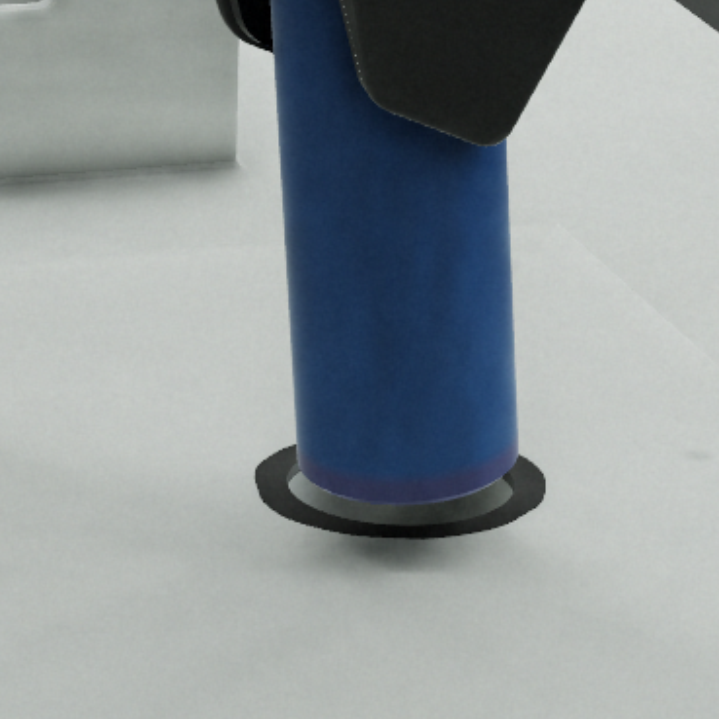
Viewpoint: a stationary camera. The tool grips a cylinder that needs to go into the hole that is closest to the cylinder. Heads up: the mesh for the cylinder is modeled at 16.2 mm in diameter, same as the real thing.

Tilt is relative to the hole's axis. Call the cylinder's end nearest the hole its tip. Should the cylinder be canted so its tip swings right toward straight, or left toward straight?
Left

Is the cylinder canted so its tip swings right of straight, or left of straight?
Right

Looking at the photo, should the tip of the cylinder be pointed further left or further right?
It should be pointed further left.

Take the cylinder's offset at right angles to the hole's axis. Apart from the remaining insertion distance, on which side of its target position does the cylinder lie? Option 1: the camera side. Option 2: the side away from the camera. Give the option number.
1

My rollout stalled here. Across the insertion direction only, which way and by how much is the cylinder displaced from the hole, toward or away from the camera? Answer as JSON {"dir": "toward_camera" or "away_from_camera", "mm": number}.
{"dir": "toward_camera", "mm": 10.2}

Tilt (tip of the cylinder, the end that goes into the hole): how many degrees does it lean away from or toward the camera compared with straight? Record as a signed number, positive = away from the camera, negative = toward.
3.3°

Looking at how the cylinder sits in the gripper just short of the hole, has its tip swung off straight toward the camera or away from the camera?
Its tip has swung 3.3° away from the camera.
